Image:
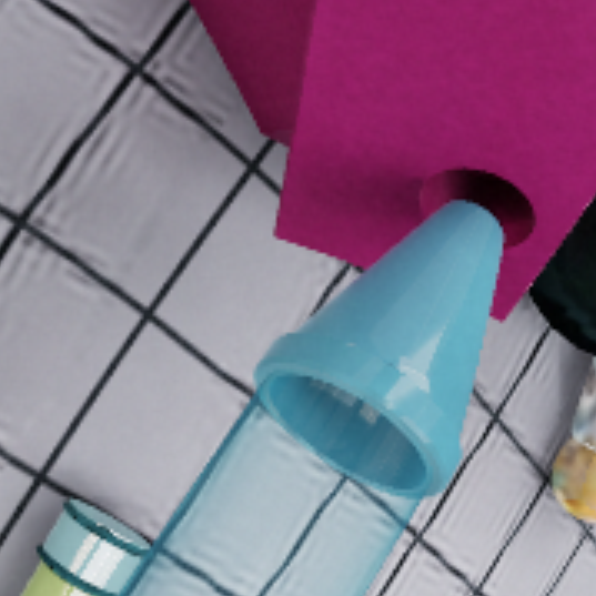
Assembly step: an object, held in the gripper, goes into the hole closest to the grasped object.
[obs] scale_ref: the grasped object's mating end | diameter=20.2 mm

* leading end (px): (474, 223)
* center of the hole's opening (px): (476, 210)
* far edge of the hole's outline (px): (469, 246)
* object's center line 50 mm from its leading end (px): (333, 455)
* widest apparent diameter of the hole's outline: 119 px
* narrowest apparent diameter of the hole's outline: 76 px
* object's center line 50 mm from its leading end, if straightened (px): (408, 486)
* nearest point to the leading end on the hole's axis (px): (471, 236)

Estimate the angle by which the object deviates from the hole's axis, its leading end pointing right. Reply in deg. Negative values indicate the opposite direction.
+14

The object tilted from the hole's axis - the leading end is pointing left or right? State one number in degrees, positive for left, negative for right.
-14

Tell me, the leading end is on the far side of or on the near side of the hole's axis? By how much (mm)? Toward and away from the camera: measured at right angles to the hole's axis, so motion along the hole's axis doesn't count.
near side, 4 mm

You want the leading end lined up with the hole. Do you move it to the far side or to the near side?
far side

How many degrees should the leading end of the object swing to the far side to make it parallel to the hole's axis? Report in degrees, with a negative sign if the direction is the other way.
+1
